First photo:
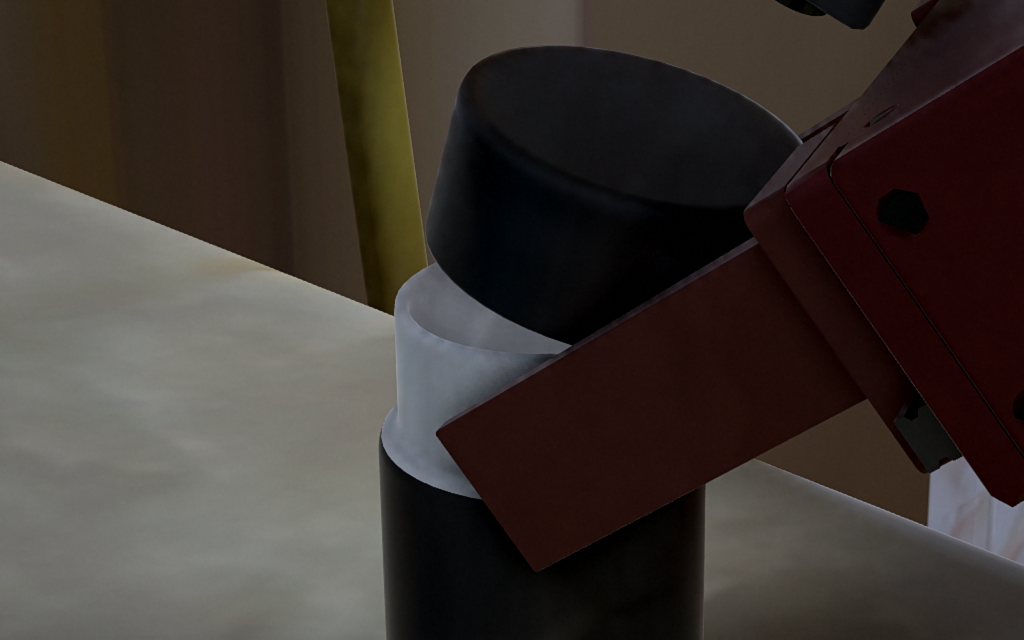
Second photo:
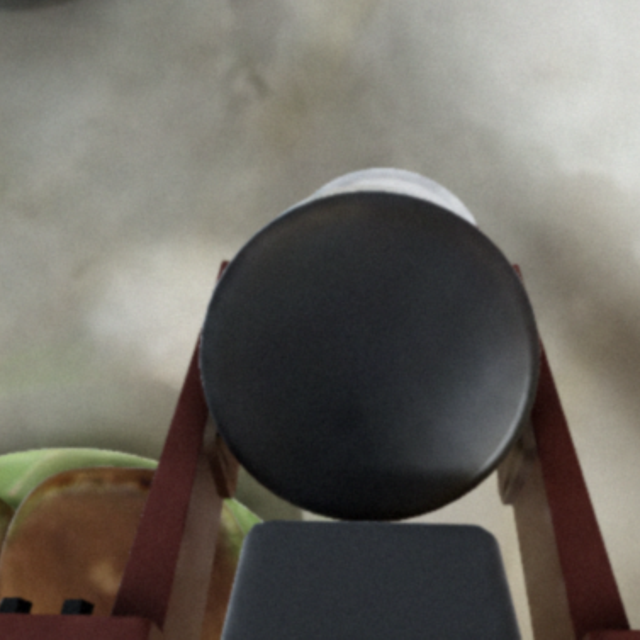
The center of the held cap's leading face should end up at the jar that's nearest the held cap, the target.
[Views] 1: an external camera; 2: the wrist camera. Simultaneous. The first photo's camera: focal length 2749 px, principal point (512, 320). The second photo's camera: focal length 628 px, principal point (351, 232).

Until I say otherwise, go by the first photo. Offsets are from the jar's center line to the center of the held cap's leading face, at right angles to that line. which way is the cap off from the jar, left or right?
right
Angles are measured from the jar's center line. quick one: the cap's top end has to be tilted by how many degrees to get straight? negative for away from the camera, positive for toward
-5°
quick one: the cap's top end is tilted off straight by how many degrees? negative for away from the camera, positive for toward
+5°
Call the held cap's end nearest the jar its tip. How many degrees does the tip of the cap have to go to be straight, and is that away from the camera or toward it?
5°, toward the camera
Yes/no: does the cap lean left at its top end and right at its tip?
no
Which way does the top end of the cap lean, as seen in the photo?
Right
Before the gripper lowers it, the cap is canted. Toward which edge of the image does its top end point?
Right
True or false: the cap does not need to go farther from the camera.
False
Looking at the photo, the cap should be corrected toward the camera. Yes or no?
No
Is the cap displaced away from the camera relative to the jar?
No
